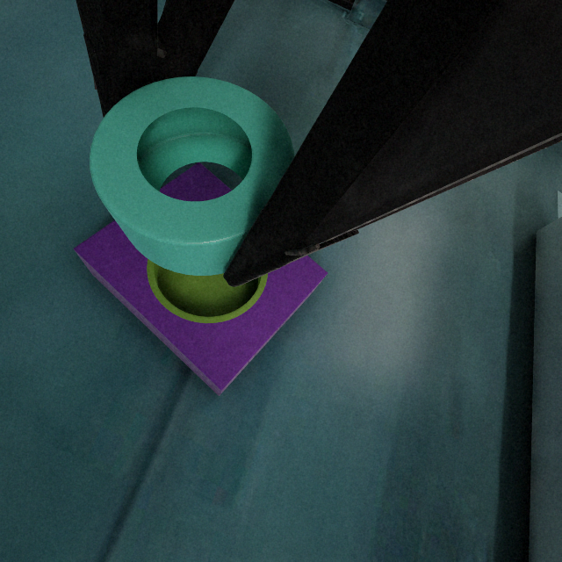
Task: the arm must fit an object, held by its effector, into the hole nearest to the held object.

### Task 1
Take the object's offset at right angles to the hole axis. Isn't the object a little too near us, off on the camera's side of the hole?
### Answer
Yes

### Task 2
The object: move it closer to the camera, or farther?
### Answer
Farther

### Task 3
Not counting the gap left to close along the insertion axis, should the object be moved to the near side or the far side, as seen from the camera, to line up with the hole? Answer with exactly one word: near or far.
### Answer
far

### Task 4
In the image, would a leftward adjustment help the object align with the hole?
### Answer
No

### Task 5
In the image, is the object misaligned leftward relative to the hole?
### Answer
Yes

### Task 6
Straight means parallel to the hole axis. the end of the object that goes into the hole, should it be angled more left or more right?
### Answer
left

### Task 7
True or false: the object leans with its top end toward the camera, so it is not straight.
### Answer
True
